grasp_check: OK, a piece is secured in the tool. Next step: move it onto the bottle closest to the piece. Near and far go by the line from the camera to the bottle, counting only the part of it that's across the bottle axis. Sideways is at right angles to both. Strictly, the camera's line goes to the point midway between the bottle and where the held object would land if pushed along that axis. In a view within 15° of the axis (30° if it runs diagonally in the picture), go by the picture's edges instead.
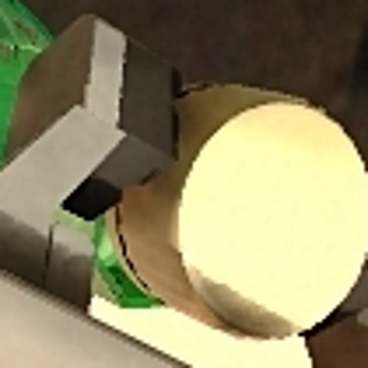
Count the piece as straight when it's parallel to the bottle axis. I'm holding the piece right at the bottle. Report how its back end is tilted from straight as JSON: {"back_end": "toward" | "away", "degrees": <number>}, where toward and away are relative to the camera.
{"back_end": "toward", "degrees": 13}

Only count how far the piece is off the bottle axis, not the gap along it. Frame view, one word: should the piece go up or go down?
down
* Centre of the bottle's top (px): [162, 222]
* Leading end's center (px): [205, 194]
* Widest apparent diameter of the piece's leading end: 229 px
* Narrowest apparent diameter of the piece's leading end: 192 px
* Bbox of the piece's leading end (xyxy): [104, 82, 298, 309]
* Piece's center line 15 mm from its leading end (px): [264, 213]
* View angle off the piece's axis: 31 deg
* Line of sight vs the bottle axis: 42 deg
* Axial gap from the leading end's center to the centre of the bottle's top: 6 mm
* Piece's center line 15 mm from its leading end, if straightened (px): [283, 222]
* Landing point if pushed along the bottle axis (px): [176, 185]
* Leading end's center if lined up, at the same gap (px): [190, 233]
